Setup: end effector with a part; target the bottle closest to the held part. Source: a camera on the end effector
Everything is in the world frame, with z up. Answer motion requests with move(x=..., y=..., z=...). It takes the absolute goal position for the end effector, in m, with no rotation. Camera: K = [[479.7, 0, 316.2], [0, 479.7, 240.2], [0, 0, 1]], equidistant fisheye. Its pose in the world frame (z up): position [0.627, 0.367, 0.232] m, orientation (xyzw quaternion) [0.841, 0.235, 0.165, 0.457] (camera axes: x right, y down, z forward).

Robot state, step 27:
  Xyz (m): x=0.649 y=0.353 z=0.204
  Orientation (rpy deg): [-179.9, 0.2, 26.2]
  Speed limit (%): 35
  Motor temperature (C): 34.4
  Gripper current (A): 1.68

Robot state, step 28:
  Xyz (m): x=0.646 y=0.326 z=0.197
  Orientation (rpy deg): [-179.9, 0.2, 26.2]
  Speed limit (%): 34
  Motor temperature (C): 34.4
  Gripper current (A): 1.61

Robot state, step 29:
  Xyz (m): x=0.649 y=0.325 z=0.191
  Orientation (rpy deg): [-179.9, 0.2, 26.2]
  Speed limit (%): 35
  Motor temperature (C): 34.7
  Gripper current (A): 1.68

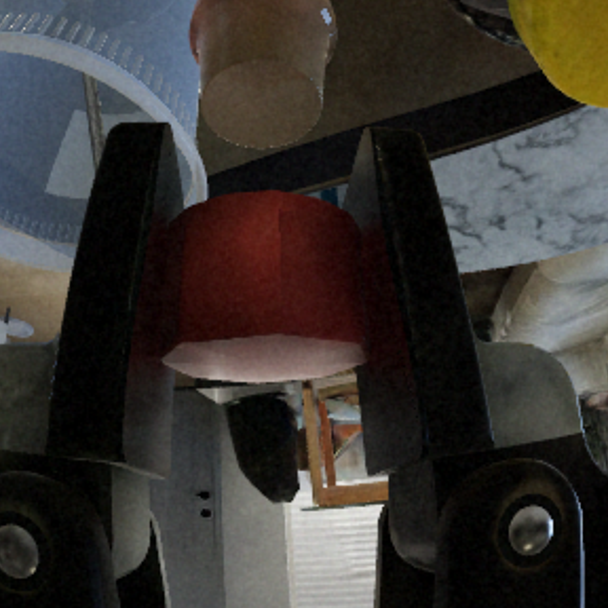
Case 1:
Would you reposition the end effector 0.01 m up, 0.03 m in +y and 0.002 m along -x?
move(x=0.647, y=0.355, z=0.201)
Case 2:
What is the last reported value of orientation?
[-179.9, 0.2, 26.2]
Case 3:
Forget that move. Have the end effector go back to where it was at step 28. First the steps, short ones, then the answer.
Now at x=0.649 y=0.325 z=0.191
Move by x=-0.003 y=0.001 z=0.006
x: 0.649 - 0.003 = 0.646
y: 0.325 + 0.001 = 0.326
z: 0.191 + 0.006 = 0.197
Answer: move(x=0.646, y=0.326, z=0.197)
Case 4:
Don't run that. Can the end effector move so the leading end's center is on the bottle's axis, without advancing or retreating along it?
move(x=0.648, y=0.326, z=0.191)
